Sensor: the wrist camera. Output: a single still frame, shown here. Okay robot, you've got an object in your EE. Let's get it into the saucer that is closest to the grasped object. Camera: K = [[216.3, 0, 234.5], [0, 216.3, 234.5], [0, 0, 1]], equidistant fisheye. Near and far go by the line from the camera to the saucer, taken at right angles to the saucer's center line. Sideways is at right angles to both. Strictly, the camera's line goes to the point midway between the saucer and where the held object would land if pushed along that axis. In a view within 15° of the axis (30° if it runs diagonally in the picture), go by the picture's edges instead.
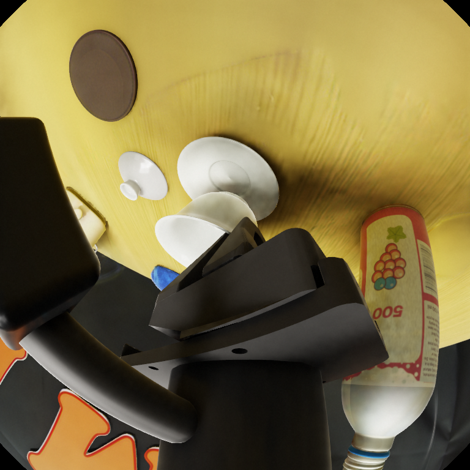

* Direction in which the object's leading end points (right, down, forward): [0.34, -0.77, 0.54]
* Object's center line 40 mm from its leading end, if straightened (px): (211, 243)
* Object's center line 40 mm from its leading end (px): (212, 243)

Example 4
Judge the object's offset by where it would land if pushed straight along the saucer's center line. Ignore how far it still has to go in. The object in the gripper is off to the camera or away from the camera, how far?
Away from the camera, 14 mm.

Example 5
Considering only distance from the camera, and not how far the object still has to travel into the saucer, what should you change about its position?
Move it closer to the camera
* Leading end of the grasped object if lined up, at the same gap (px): (221, 190)
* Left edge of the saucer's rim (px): (180, 162)
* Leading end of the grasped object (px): (230, 207)
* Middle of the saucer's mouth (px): (224, 186)
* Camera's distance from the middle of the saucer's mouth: 18.2 cm

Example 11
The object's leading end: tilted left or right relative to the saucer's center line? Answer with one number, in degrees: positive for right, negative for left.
-1
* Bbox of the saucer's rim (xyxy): [180, 141, 274, 220]
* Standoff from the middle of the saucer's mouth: 6 mm
